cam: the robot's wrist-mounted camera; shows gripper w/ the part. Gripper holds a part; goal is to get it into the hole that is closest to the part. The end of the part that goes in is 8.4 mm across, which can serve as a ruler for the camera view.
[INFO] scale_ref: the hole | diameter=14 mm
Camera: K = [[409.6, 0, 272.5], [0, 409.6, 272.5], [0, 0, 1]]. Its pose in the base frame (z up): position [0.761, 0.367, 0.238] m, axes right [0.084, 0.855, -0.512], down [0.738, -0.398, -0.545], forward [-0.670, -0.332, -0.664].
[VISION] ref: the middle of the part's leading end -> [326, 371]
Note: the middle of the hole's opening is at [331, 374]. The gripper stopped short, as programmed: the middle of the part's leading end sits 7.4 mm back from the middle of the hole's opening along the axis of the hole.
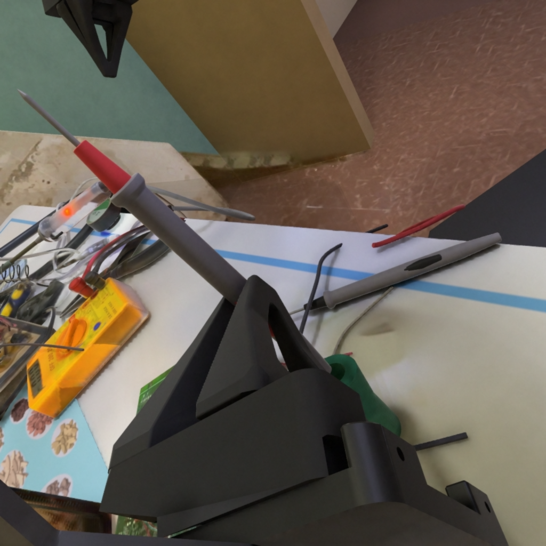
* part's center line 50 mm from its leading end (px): [257, 308]
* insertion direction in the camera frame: [0.48, 0.77, 0.43]
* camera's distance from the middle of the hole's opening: 20.9 cm
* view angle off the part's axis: 49 deg
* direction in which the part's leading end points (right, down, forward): [0.63, 0.63, 0.45]
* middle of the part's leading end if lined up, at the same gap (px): [325, 364]
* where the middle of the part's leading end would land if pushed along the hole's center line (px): [333, 381]
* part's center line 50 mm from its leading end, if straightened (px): [275, 292]
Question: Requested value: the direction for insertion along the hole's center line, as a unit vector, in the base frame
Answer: [0.32, -0.03, -0.95]
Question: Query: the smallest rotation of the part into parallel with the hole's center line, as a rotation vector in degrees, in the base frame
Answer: [-10, -6, -3]
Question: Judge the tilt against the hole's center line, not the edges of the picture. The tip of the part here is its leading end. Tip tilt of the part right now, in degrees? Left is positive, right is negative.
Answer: -12°
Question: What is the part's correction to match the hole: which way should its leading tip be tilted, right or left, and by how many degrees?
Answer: Left, 12 degrees
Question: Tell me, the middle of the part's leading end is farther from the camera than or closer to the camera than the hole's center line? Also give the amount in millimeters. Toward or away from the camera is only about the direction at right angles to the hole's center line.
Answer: closer, 5.2 mm
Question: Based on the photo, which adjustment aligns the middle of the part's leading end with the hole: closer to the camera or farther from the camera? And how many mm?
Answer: farther, 5.2 mm
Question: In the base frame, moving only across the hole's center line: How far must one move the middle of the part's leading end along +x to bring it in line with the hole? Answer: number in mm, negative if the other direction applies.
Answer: -5.0
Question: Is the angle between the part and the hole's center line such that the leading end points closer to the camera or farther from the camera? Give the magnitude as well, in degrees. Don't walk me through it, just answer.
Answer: farther, 2 deg
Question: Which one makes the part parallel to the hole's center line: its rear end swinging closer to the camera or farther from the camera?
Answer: farther
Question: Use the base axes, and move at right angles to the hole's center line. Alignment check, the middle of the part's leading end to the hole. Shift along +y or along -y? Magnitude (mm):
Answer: -y, 0.7 mm
